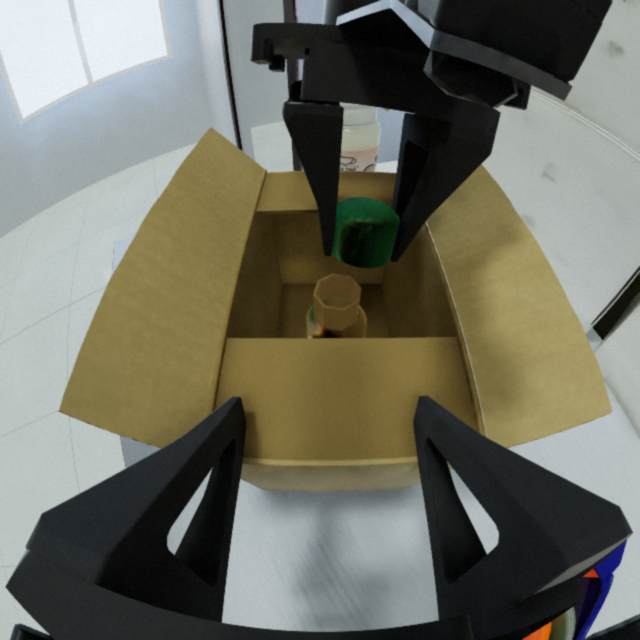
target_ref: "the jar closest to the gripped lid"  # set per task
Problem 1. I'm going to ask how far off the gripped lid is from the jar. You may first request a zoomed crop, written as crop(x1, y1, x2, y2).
crop(300, 170, 460, 330)
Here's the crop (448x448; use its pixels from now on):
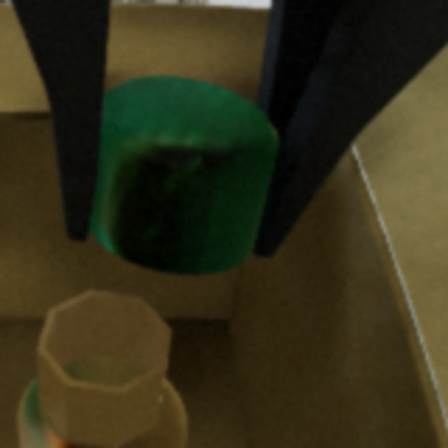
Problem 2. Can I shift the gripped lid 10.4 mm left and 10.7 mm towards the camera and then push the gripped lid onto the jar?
Not yet. Swing the gripped lid's tail end 4° left and 7° towards the camera, pivoting on its leading end. Then make that move, and guide it straight on.
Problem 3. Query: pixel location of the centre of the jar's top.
(105, 338)
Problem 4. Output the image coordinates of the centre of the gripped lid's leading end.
(170, 221)
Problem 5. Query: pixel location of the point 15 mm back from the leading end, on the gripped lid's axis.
(183, 152)
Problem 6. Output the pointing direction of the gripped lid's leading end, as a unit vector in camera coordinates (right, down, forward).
[-0.08, 0.66, 0.75]
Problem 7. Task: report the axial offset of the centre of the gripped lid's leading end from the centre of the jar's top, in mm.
22.2
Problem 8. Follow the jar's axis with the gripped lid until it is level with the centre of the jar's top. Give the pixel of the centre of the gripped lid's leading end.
(160, 303)
